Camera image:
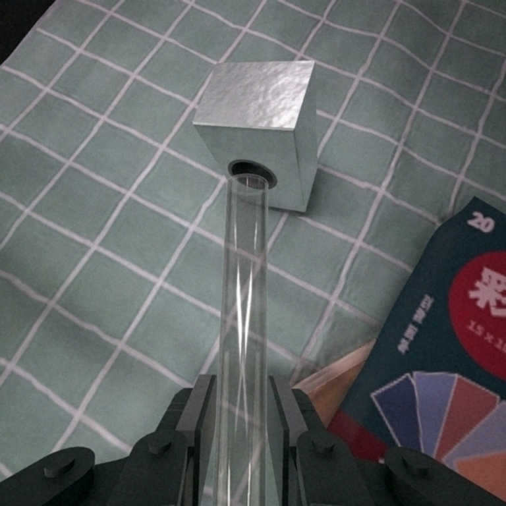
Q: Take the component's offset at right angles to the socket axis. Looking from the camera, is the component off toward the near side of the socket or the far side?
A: Near side
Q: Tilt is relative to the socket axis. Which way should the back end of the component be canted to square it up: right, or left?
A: It should be canted left.
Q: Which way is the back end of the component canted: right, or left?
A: It's canted right.
